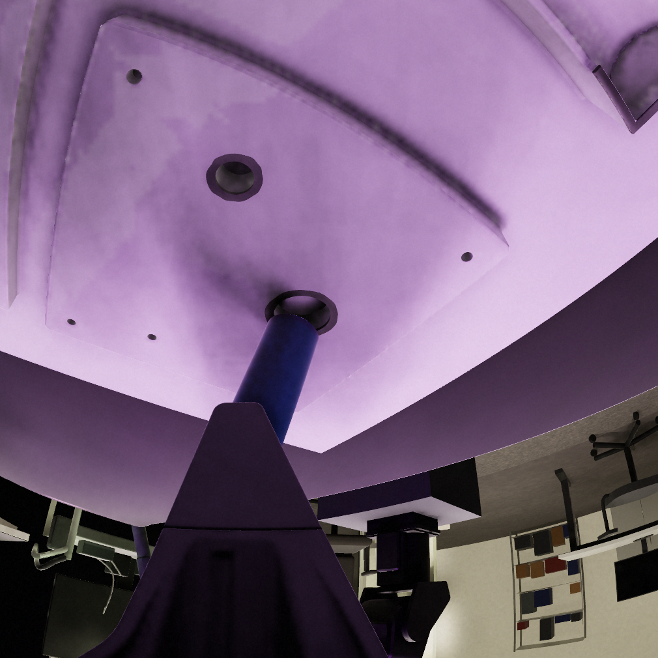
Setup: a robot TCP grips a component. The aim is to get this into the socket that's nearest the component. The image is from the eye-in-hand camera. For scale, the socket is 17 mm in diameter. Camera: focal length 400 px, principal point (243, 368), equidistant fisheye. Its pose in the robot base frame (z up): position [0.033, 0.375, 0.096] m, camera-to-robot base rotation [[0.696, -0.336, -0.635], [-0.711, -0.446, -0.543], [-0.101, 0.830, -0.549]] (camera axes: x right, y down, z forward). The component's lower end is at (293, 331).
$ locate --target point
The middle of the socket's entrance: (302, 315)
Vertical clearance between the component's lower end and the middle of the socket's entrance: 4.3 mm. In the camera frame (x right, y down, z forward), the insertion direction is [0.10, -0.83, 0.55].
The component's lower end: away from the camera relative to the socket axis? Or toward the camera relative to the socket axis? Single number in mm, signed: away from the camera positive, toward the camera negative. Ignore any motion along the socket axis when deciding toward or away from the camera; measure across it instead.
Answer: 2.5
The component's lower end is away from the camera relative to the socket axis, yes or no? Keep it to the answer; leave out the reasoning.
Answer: Yes
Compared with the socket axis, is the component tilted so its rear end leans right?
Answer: No
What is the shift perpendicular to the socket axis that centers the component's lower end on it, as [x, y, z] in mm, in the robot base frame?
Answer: [3.7, 0.2, 0.0]
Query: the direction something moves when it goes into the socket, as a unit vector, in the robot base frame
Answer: [0.00, 0.00, -1.00]
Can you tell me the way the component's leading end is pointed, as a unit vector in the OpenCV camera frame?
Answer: [0.35, -0.78, 0.52]
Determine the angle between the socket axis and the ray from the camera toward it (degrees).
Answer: 49°
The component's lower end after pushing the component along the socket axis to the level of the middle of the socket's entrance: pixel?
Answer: (293, 320)
